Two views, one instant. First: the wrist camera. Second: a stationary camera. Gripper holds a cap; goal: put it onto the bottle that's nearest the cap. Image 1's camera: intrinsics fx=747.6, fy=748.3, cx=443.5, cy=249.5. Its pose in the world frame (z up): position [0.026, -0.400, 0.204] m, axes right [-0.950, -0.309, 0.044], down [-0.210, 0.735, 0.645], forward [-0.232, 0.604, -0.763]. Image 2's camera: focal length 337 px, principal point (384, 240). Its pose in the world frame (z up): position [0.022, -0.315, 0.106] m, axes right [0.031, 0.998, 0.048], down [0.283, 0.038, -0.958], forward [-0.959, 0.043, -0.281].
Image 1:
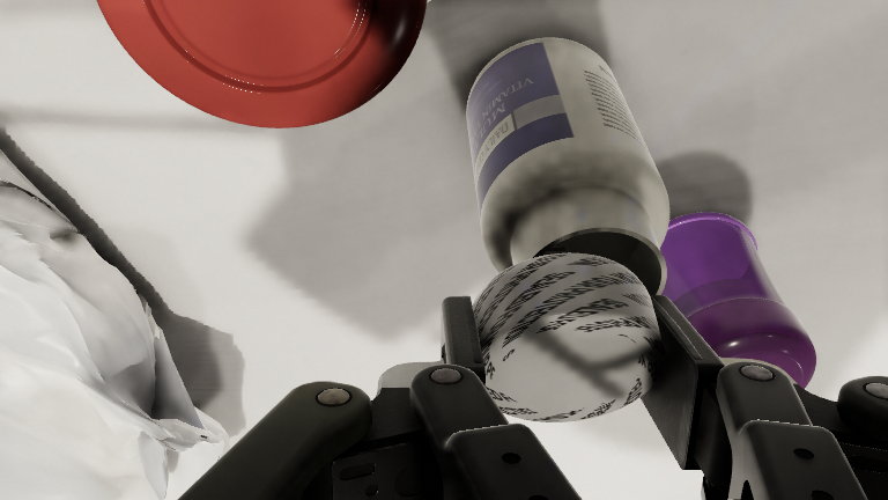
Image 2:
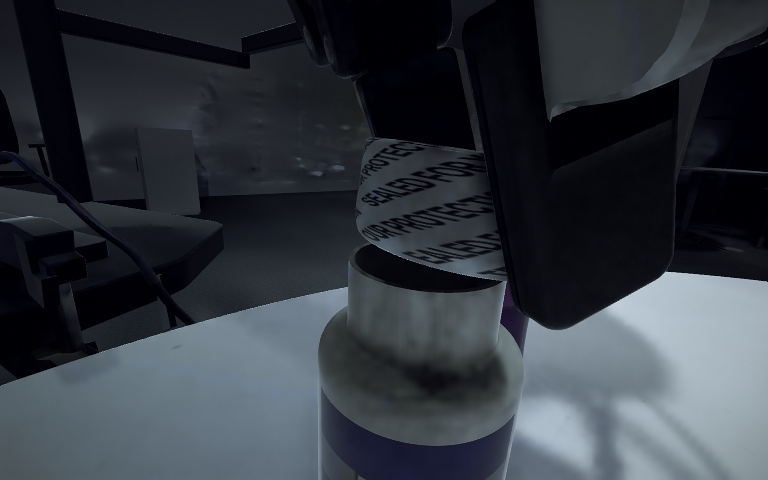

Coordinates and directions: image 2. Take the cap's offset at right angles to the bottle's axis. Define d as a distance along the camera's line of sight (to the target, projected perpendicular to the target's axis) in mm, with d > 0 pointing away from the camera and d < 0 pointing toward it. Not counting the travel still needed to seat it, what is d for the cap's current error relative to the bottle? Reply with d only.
-7

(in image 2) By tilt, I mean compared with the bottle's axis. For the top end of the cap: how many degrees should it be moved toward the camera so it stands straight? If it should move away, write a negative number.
+2°

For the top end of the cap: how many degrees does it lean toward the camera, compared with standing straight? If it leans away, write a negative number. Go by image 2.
-2°

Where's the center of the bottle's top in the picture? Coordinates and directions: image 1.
(592, 285)

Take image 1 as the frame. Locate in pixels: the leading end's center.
(557, 312)

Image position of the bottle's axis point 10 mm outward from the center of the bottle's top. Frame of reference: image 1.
(601, 317)

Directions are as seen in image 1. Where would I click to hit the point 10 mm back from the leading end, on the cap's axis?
(563, 349)

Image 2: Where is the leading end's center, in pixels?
(457, 241)

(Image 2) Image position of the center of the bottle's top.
(426, 259)

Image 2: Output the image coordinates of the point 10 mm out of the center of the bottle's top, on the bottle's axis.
(430, 213)

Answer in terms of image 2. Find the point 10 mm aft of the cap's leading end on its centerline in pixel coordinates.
(469, 189)

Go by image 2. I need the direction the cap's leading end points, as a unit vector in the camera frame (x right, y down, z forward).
[-0.15, 0.95, 0.26]

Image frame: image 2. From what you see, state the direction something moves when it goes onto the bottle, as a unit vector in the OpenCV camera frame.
[-0.05, 0.96, 0.28]

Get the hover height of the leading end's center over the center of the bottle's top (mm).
6 mm

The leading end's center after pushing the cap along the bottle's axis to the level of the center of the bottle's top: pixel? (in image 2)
(454, 273)

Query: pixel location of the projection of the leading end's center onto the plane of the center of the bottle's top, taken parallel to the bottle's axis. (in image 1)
(553, 291)
